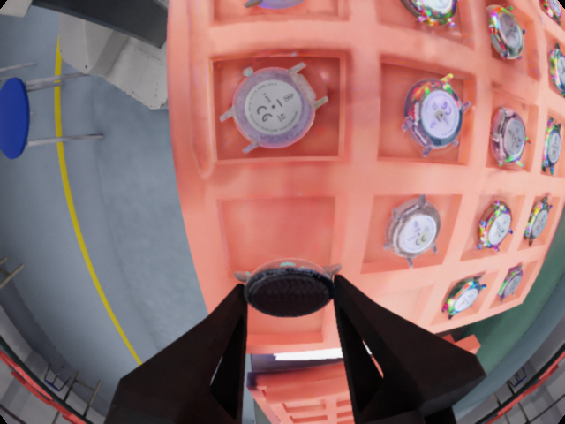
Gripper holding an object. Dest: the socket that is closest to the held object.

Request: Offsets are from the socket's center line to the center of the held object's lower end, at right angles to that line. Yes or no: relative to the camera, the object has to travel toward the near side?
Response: Yes

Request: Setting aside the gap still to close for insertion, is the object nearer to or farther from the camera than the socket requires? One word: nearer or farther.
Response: farther

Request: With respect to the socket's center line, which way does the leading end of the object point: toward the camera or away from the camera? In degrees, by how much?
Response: Toward, 13.6°

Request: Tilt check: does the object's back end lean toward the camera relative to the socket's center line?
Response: No
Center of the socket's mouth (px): (279, 241)
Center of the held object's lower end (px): (288, 280)
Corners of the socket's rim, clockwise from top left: (214, 198), (341, 194), (333, 276), (228, 279)
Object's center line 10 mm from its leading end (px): (289, 297)
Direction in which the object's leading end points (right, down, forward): [-0.01, -0.60, 0.80]
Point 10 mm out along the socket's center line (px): (279, 251)
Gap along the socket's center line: 2.7 cm
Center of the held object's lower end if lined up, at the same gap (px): (279, 269)
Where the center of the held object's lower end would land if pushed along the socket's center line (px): (287, 251)
